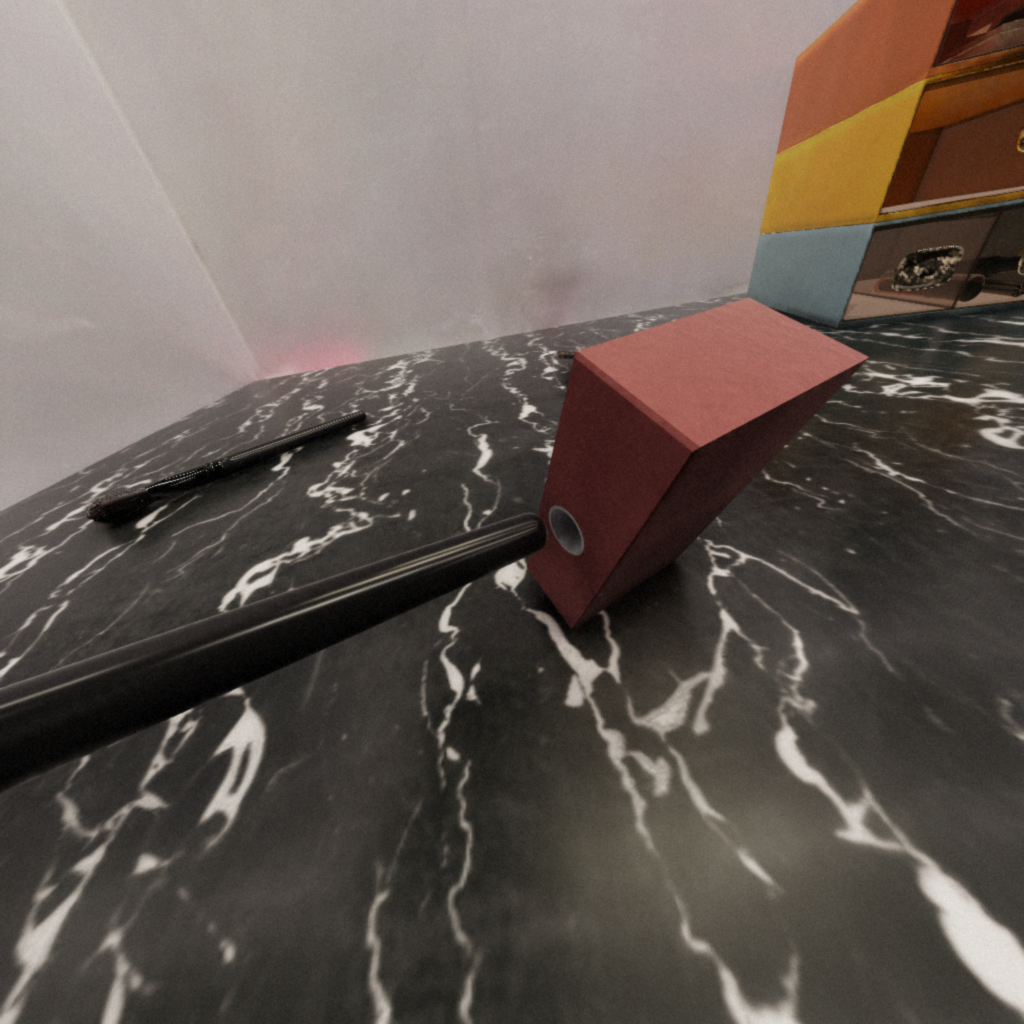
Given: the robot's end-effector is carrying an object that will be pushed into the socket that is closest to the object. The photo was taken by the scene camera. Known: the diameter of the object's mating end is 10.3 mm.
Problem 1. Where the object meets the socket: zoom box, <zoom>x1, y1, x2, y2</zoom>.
<zoom>350, 380, 600, 630</zoom>
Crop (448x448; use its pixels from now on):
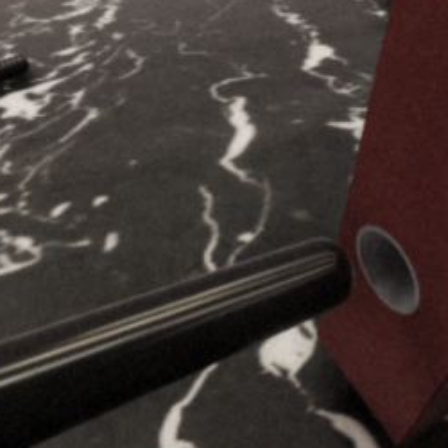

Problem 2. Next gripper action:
Tilt the object's tail end 5° toward the bottom of the picture and 5° further from the camera, pivoting on its leading end. Move the object 3 mm toward the bottom of the picture. Then slide it straight in.
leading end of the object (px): (345, 264)
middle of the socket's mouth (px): (386, 269)
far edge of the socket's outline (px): (369, 278)
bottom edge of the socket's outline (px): (407, 307)
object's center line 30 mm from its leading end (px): (113, 356)
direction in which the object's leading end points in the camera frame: [0.85, -0.30, 0.43]
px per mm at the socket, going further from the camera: 3.6
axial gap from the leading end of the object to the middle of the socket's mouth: 5 mm
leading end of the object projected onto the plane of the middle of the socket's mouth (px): (375, 249)
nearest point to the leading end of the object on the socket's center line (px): (356, 285)
